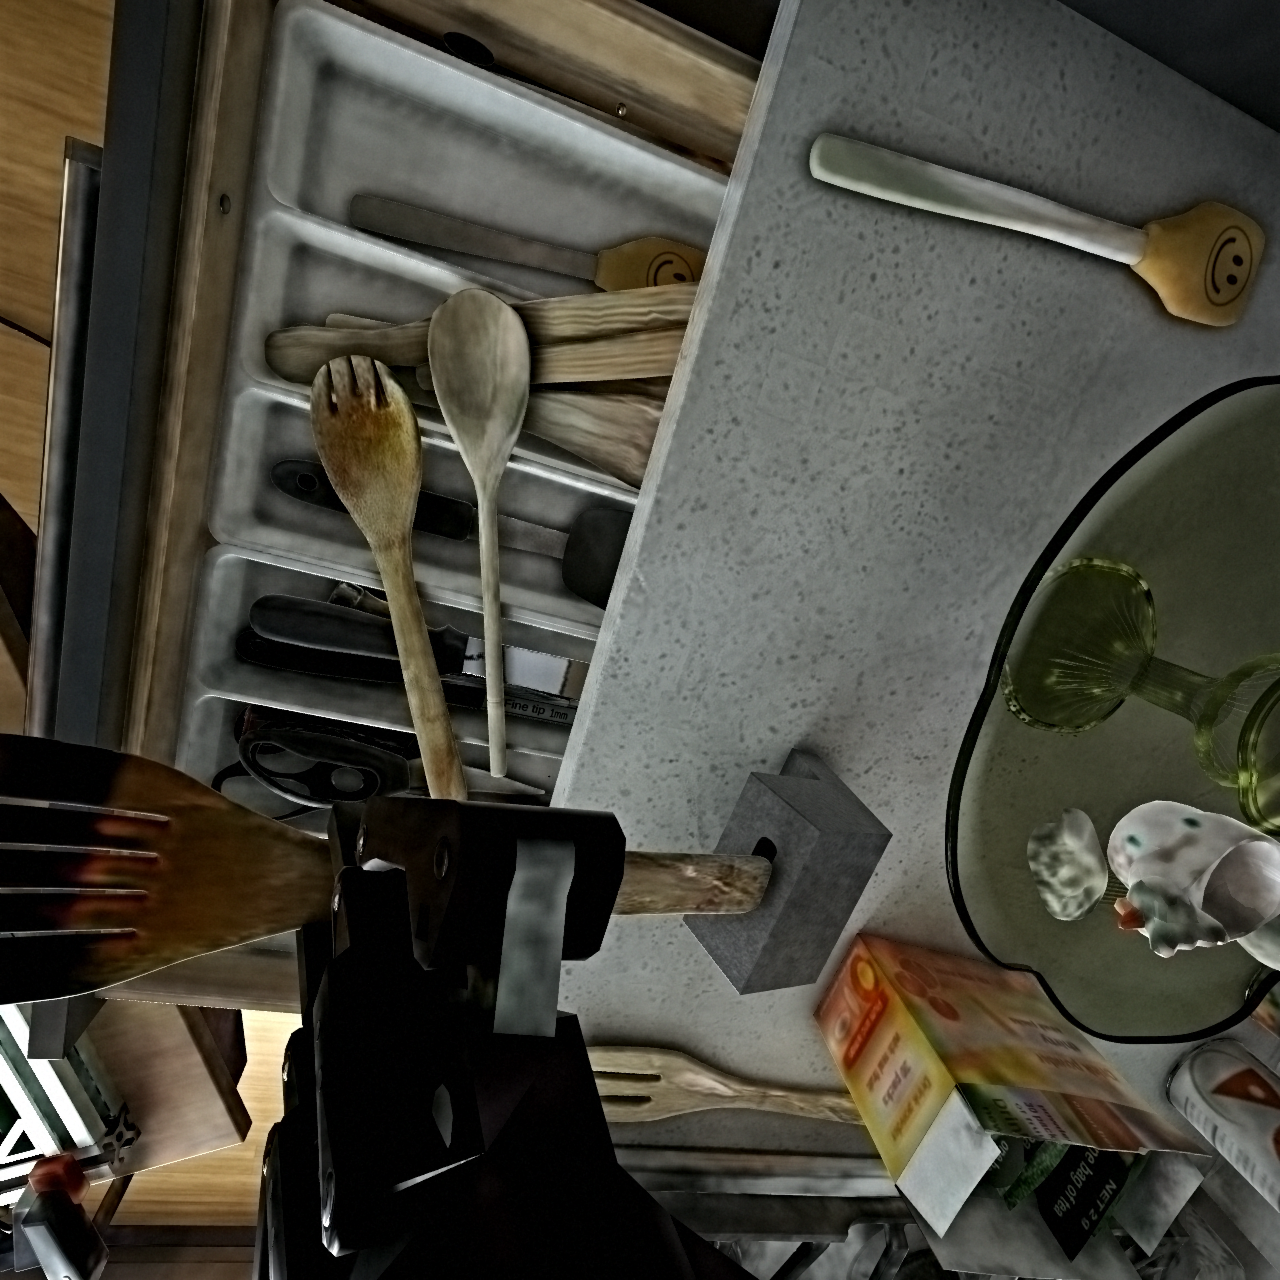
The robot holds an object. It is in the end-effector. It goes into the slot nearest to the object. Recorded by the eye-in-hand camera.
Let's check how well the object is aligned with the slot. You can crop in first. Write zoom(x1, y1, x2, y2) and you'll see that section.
zoom(560, 750, 830, 1020)
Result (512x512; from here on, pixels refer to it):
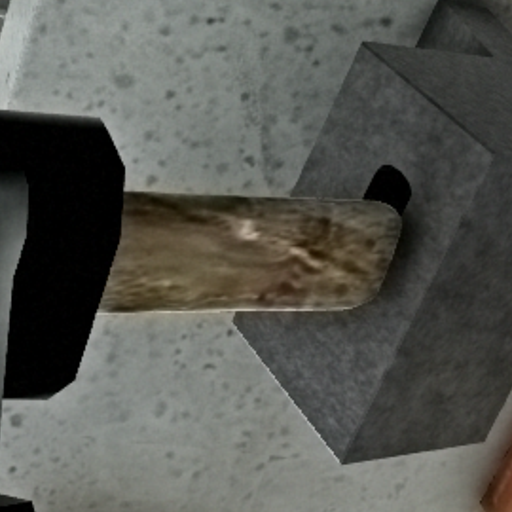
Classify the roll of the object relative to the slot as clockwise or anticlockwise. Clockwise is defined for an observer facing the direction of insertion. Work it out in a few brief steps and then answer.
Across its leading end, its midline runs from [373, 293] to [402, 216]
Matched to the slot, that would run from [370, 290] to [405, 219]
So it's rolled about 7° anticlockwise
Answer: anticlockwise
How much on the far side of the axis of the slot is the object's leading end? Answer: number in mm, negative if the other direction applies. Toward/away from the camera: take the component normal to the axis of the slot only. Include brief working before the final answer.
Leading end at [388, 254], slot at [371, 227]
Gap along the axis ≈ 2.2 mm
Pushed straight in, it lands at [394, 254]
Its miss has a component of 20.9 px nearer to the camera
Scale that way ≈ 3.28 px/mm
Offset = 20.9 / 3.28 = 6.4 mm
Answer: -6.4
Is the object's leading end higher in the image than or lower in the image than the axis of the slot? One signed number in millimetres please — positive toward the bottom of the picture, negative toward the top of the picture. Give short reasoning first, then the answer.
Leading end at [388, 254], slot at [371, 227]
Gap along the axis ≈ 2.2 mm
Pushed straight in, it lands at [394, 254]
Its miss has a component of 27.4 px toward the bottom of the picture
Scale that way ≈ 4.63 px/mm
Offset = 27.4 / 4.63 = 5.9 mm
Answer: 5.9
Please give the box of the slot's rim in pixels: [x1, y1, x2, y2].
[336, 165, 410, 288]
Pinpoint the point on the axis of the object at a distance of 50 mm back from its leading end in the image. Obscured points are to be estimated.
[222, 254]
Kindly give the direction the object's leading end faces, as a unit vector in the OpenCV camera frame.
[0.78, 0.22, 0.58]
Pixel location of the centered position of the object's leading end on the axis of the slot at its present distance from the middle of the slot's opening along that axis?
[365, 227]
